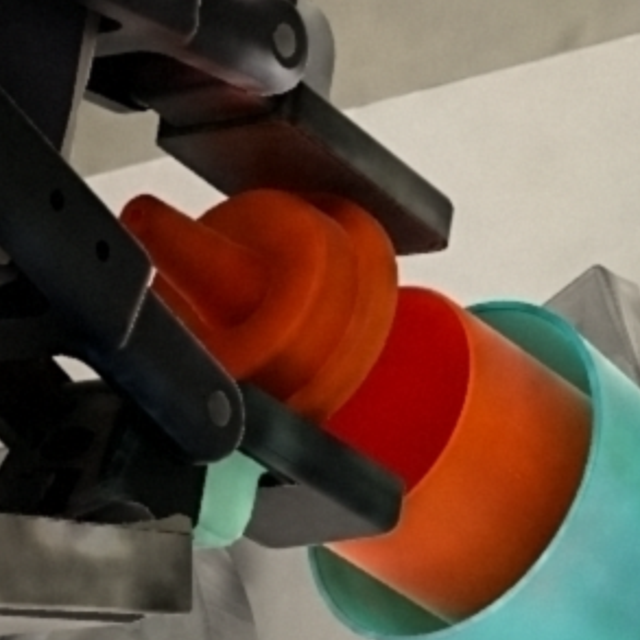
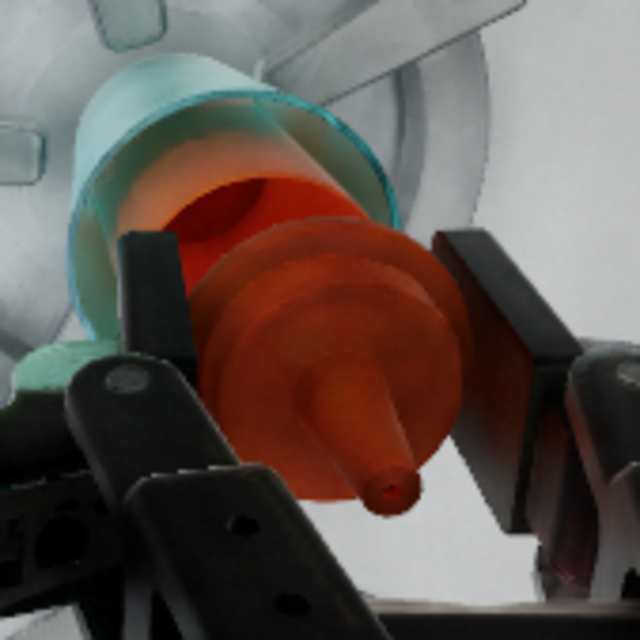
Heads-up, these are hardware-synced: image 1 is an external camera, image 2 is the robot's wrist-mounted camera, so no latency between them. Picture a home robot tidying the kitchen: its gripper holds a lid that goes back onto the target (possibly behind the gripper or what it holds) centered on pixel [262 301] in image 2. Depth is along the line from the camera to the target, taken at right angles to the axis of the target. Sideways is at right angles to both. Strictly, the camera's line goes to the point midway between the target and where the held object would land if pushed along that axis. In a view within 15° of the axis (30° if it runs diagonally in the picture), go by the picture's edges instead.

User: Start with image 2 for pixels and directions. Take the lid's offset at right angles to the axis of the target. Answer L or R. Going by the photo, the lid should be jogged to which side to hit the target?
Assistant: L
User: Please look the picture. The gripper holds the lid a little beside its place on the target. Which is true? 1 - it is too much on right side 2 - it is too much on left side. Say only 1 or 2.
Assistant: 1
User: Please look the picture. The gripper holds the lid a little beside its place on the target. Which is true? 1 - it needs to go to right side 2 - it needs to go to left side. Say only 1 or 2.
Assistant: 2
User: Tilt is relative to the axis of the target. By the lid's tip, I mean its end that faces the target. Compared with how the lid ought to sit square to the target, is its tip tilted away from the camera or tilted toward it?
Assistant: Toward it
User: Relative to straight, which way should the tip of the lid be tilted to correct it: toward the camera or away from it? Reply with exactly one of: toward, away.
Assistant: away
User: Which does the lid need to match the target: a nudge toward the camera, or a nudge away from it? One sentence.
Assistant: It needs a nudge toward the camera.
